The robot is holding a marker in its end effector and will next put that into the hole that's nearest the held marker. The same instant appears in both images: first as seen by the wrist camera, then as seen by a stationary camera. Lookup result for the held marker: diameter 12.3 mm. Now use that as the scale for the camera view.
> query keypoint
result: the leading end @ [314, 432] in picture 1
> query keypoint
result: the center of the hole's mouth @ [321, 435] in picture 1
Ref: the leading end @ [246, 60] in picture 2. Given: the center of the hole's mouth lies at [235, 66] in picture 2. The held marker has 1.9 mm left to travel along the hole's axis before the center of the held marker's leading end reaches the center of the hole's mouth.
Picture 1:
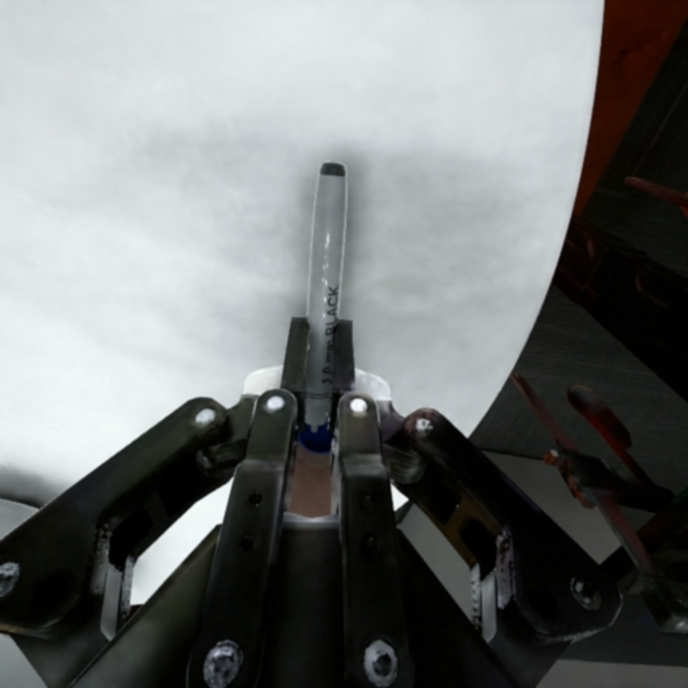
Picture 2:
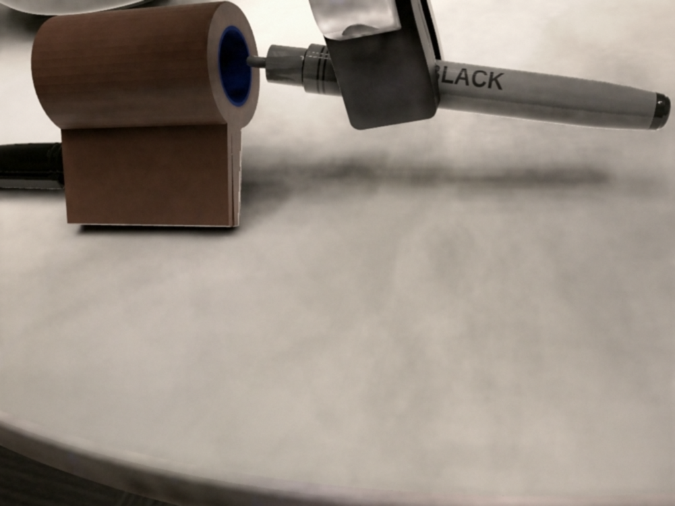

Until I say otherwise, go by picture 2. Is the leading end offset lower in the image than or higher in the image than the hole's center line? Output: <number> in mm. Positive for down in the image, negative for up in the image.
-1.3
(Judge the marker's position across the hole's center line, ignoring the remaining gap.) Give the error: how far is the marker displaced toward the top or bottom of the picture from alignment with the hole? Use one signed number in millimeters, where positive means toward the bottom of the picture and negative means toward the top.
-1.3 mm
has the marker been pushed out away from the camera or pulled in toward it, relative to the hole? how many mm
pushed out away from the camera, 2.7 mm
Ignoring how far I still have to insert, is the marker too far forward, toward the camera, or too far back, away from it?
It's too far back.
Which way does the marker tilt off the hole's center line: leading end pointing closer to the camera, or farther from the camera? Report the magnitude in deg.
5 degrees closer
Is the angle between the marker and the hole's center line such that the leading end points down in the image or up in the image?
up
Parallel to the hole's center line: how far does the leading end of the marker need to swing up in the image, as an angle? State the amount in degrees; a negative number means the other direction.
-10
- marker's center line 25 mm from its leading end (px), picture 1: [318, 379]
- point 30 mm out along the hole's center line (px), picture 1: [326, 380]
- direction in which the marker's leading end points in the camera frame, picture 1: [-0.09, 0.91, 0.40]
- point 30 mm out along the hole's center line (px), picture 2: [349, 60]
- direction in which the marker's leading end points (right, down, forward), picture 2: [-0.97, -0.16, 0.16]
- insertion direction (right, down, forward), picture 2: [-0.96, -0.03, 0.29]
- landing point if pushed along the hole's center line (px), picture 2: [239, 61]
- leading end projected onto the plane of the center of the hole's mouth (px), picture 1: [314, 435]
